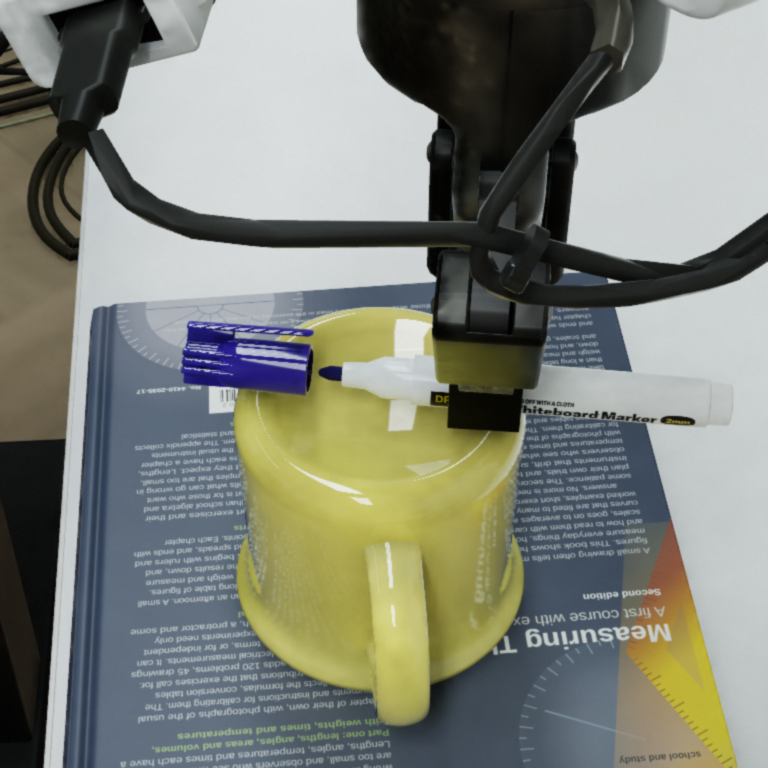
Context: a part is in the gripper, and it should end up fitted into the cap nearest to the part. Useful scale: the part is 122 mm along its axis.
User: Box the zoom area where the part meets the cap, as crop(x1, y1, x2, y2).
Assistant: crop(280, 330, 420, 470)
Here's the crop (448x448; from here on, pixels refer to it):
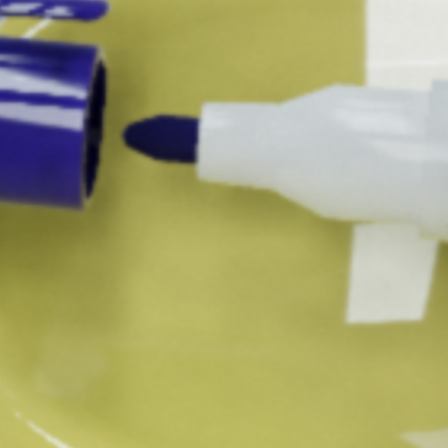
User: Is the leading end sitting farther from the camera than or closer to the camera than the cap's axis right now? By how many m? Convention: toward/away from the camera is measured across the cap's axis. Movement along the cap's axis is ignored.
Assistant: Unclear from this view: probably between 0.0070 m closer and 0.0050 m farther. A closer look or another angle would help.
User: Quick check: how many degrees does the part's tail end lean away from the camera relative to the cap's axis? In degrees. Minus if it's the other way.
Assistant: 0
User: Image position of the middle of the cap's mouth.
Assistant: (94, 129)
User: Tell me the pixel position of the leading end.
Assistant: (121, 134)
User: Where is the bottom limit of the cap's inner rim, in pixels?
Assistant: (87, 199)
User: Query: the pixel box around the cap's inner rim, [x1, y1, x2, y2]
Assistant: [84, 59, 104, 198]
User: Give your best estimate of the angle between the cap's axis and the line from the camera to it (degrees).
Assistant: 84
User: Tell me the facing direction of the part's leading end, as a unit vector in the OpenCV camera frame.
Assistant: [-0.99, -0.08, 0.06]
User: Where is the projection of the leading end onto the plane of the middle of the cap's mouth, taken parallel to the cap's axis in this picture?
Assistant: (92, 131)
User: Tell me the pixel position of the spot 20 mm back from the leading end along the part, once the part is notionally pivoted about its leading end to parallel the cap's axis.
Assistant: (335, 155)
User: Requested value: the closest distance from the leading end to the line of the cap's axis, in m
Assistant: 0.0016
